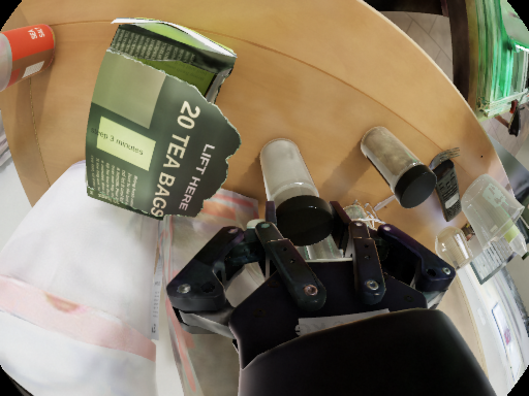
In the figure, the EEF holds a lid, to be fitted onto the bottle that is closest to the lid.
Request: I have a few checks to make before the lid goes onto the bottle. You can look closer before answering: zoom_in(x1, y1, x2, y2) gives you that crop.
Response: zoom_in(240, 140, 350, 250)
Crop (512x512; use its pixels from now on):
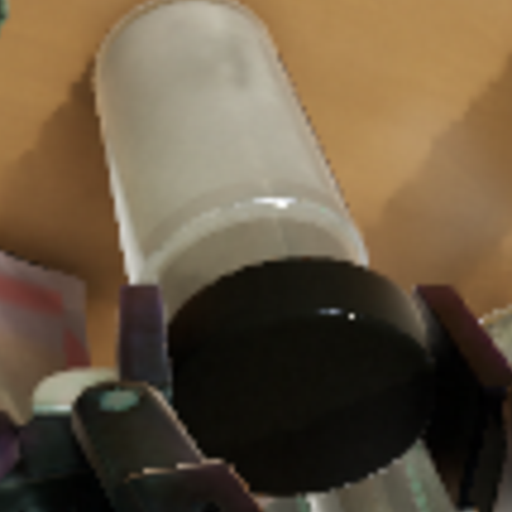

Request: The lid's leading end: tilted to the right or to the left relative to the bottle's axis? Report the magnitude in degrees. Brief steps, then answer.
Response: Leading end at (292, 359)
10 mm back along its center line: (298, 405)
If it were straight, that would be at (306, 406)
The difference has a component of 7.7 px to the left
At about 6.27 px/mm, that's 7.7 / 6.27 = 1.2 mm
Its tail end leans asin(1.2 / 10) = 7° that way, so its leading end points to the right
So: 7° right

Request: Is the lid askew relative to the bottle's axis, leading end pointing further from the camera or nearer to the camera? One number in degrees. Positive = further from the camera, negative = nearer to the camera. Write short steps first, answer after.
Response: If it were straight, the lid would be seen about 51° from end-on
It's seen about 47° from end-on
Its tail end leans 51 - 47 = 4° nearer to the camera, so its leading end points further from the camera
So: 4
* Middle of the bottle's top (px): (254, 298)
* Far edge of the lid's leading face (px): (314, 441)
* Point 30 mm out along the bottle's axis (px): (294, 434)
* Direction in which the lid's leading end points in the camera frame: [0.03, -0.67, 0.75]
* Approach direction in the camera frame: [-0.11, -0.68, 0.72]
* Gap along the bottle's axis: 15.7 mm
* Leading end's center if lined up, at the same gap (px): (274, 365)
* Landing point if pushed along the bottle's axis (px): (271, 292)
